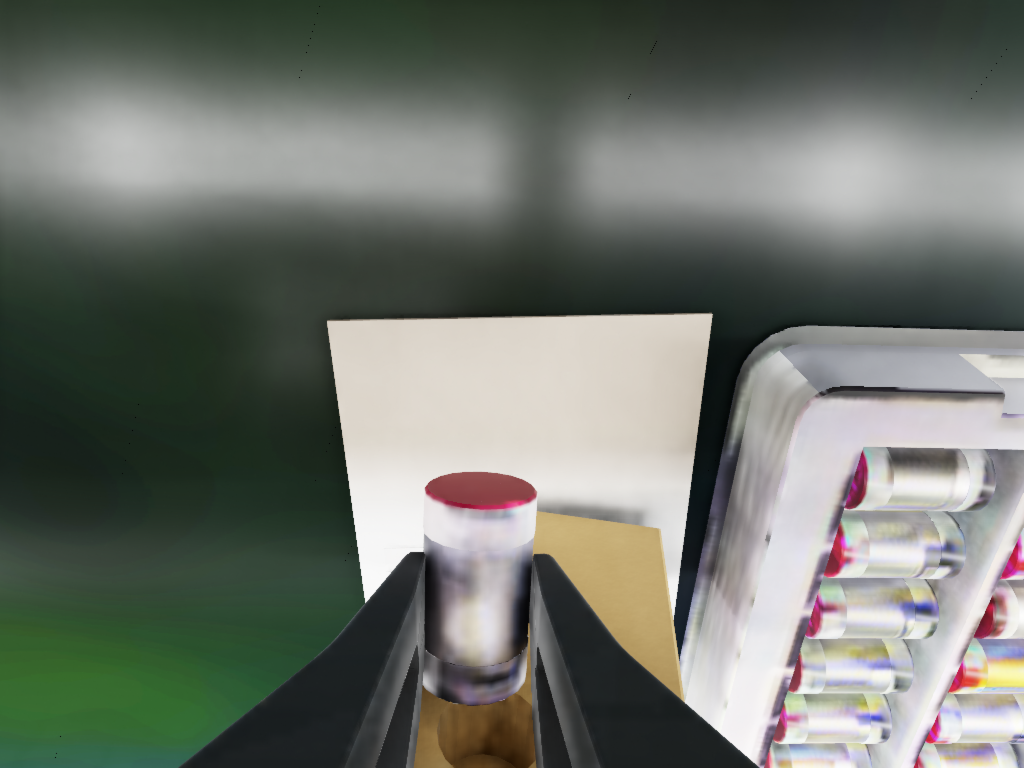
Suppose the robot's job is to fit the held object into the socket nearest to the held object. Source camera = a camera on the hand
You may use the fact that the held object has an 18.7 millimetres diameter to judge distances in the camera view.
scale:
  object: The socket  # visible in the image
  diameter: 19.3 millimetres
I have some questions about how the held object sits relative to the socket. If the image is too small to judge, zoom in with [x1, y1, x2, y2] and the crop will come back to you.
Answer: [130, 298, 600, 768]
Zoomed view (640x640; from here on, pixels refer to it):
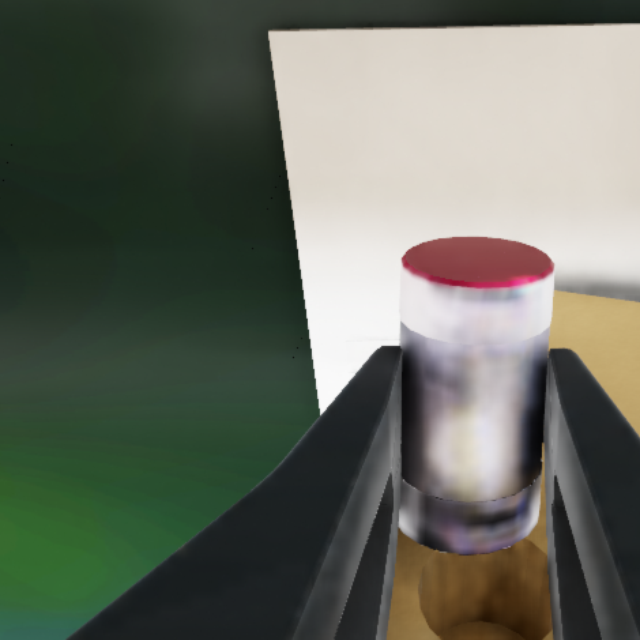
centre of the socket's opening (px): (490, 589)
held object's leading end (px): (466, 510)
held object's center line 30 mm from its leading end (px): (477, 287)
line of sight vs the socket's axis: 37°
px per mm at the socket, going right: 7.4
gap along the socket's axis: 14.3 mm
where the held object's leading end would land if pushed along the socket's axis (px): (460, 586)

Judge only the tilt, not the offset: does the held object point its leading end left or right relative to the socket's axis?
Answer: right

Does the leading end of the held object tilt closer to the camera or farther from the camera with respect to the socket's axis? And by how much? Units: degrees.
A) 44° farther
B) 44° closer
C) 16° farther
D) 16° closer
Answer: D

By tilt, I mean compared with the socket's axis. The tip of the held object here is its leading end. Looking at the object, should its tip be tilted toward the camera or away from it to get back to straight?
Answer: away
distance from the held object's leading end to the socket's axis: 4.1 mm
